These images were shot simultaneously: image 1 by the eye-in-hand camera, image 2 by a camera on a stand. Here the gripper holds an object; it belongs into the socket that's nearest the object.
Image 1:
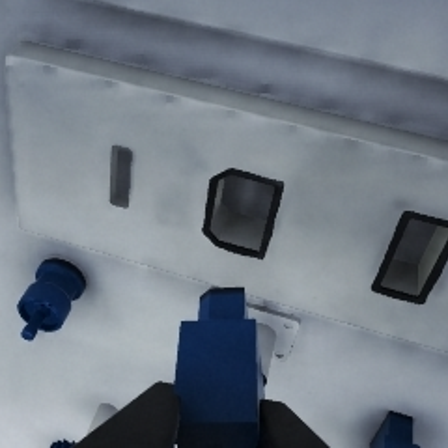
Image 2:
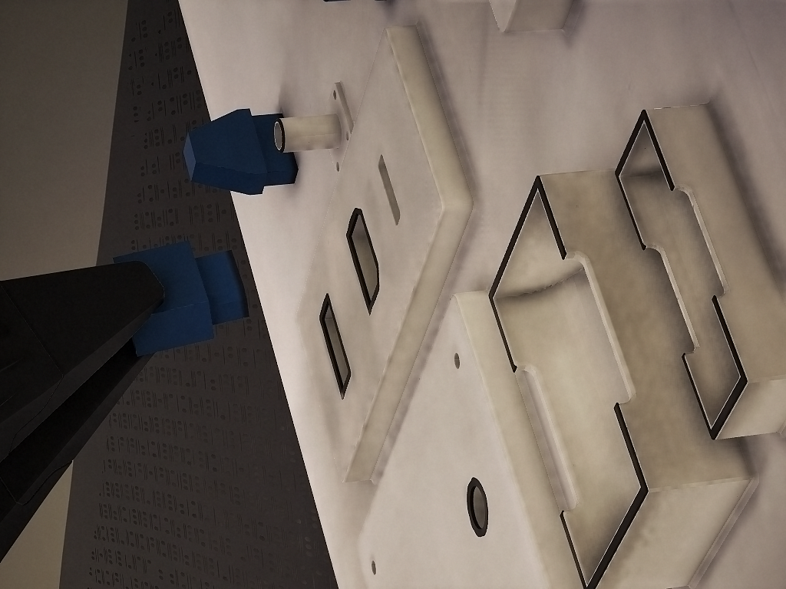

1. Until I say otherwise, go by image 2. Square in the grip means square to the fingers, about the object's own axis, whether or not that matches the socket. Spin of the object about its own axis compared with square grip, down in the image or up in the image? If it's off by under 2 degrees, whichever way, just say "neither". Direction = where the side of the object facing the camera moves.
Up
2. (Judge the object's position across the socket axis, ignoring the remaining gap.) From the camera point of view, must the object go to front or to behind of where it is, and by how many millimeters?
To front, 3 mm
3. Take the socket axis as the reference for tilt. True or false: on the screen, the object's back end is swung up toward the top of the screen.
False
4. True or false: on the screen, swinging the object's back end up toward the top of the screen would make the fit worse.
False
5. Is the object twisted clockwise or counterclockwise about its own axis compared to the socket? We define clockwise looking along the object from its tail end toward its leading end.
Counterclockwise
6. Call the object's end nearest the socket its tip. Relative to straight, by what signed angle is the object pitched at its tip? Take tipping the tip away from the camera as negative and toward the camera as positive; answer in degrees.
+9°
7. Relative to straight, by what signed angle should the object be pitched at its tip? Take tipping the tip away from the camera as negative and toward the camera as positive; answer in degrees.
-9°
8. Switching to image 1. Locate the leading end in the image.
x=226, y=319
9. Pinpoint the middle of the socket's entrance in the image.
x=239, y=214
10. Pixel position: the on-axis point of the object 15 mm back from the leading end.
x=223, y=393
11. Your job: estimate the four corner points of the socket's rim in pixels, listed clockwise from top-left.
x=219, y=171, x=275, y=186, x=258, y=253, x=207, y=239
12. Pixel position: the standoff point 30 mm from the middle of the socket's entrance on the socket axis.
x=204, y=319
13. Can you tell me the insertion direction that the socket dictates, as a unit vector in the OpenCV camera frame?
[0.28, -0.59, 0.76]
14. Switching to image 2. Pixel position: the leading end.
x=239, y=280
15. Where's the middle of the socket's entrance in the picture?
x=363, y=256
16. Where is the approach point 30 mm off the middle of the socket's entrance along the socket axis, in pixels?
x=237, y=269
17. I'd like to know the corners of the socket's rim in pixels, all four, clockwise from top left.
x=358, y=206, x=379, y=277, x=369, y=306, x=348, y=236
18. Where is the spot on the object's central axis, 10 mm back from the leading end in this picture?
x=196, y=290
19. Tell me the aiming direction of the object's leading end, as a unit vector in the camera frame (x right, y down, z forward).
[0.96, -0.23, 0.15]
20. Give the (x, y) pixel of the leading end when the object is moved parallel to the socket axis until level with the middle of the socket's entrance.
x=361, y=267
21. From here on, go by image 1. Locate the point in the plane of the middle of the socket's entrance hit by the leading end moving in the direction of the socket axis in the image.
x=257, y=216
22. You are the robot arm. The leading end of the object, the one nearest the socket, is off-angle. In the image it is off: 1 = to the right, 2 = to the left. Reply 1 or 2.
2
